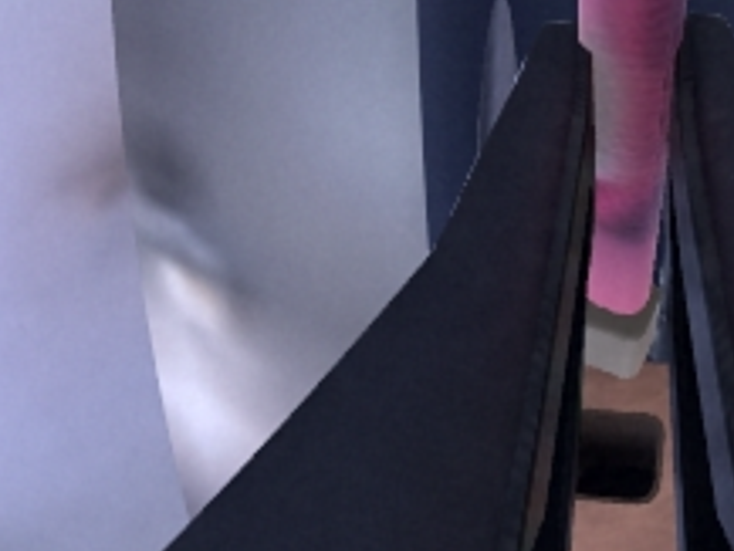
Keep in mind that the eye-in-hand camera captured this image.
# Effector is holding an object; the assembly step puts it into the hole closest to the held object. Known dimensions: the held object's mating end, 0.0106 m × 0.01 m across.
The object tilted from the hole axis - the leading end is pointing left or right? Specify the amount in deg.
2° left
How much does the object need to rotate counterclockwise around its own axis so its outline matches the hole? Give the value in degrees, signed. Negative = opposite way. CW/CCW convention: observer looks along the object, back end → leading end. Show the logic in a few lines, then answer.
Across its leading end, its midline runs from (586, 334) to (646, 357)
Matched to the hole, that would run from (584, 343) to (648, 349)
So it's rolled about 18° clockwise
Final answer: 18
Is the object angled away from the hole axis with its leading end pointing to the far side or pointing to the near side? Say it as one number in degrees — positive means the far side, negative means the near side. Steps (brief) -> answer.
If it were straight, the object would be seen about 22° from end-on
It's seen about 17° from end-on
Its back end leans 22 - 17 = 5° to the near side, so its leading end points to the far side
Final answer: 5
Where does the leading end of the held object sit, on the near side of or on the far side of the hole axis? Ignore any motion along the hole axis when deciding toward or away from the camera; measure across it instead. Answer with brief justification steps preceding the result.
Leading end at (616, 346), hole at (607, 455)
Gap along the axis ≈ 16.6 mm
Pushed straight in, it lands at (620, 379)
Its miss has a component of 74.1 px to the far side
Scale that way ≈ 5.2 px/mm
Offset = 74.1 / 5.2 = 14.2 mm
Final answer: far side
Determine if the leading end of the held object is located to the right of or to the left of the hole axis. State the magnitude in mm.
4.0 mm right
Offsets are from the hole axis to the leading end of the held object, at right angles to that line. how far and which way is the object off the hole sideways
4.0 mm right
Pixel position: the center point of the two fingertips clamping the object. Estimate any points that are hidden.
(632, 53)
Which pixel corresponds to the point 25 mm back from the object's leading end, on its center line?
(618, 296)
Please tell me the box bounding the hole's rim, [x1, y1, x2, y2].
[552, 411, 660, 500]
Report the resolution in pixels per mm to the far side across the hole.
5.3
